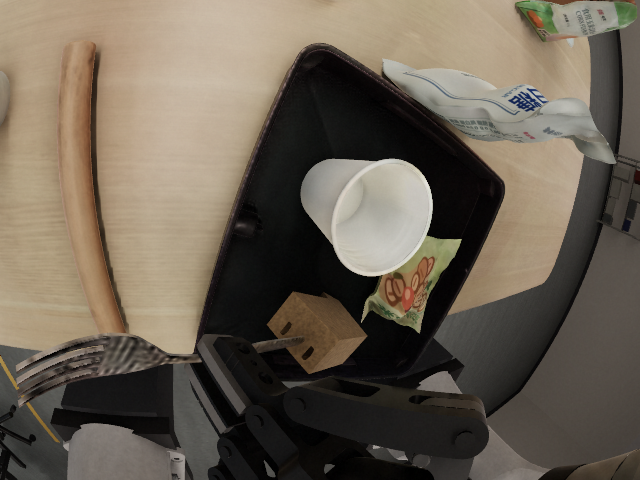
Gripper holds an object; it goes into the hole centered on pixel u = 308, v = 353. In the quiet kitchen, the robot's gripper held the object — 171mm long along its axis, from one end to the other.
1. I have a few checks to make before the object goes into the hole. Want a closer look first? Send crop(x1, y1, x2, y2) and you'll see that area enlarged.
crop(250, 290, 350, 390)
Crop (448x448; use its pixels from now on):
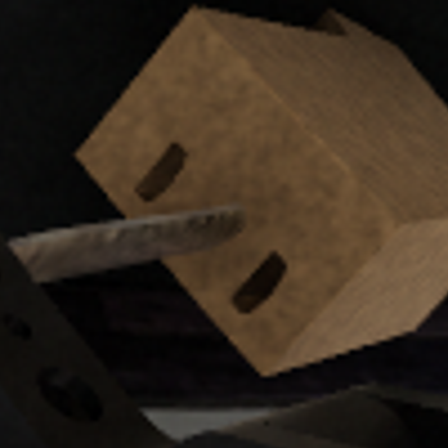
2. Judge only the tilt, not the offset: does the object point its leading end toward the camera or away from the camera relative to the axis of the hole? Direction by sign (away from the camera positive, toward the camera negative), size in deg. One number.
2
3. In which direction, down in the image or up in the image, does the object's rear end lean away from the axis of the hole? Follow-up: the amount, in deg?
3 degrees down
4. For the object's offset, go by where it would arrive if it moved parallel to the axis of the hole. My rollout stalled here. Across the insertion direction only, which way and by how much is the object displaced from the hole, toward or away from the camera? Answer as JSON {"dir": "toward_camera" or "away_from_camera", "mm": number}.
{"dir": "away_from_camera", "mm": 1.8}
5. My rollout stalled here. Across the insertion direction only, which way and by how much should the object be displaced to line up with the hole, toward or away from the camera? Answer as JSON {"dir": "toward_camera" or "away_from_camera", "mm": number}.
{"dir": "toward_camera", "mm": 1.8}
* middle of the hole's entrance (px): (260, 285)
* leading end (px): (238, 226)
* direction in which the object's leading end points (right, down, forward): [0.41, 0.22, 0.88]
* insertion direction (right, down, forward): [0.45, 0.27, 0.85]
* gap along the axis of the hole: 1.1 mm
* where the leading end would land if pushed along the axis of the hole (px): (242, 226)
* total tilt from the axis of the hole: 4 degrees
